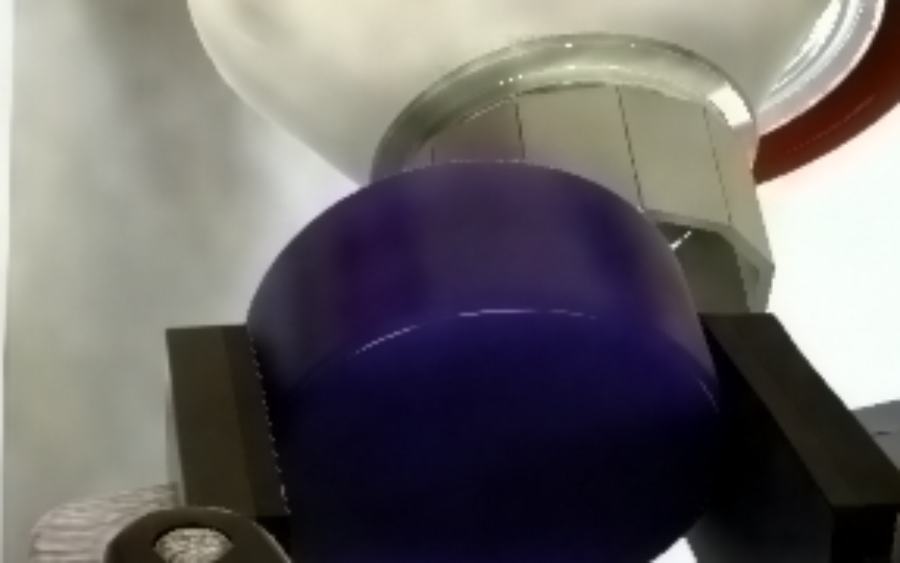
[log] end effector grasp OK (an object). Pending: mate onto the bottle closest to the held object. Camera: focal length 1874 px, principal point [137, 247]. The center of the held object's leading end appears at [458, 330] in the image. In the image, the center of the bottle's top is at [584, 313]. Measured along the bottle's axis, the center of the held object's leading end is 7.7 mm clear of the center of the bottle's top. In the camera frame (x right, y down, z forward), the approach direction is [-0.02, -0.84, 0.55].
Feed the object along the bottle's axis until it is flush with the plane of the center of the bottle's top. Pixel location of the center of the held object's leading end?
[448, 259]

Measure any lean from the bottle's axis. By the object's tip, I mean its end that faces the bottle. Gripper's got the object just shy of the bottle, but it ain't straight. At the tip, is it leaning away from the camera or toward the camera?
Away

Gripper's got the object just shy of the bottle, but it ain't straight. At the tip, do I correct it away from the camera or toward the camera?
Toward

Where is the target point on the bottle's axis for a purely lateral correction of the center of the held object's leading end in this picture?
[597, 383]

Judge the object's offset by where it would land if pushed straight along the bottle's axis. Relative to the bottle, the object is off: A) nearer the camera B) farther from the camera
A

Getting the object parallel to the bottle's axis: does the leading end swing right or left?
right

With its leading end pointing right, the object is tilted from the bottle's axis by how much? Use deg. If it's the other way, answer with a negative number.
-4

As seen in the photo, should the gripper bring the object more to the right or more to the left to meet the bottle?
It should bring it more to the right.

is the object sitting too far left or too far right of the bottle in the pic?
too far left

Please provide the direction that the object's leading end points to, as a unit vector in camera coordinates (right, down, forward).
[-0.03, -0.68, 0.73]
